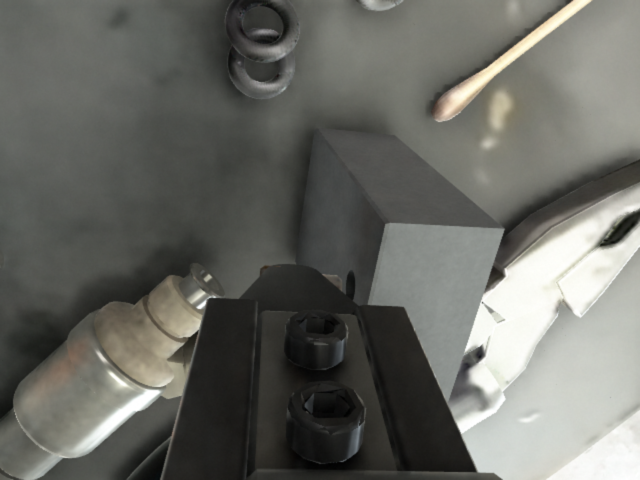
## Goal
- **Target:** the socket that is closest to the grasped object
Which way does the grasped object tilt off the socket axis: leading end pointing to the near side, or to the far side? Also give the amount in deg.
12 degrees to the near side
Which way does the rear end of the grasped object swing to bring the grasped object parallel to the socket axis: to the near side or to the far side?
near side
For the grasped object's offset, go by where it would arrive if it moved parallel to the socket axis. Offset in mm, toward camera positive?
4.0 mm
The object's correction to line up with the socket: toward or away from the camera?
Away
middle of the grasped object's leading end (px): (341, 287)
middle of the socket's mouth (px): (350, 286)
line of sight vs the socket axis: 72 degrees
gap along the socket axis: 2.8 mm
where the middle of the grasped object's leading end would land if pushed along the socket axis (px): (358, 288)
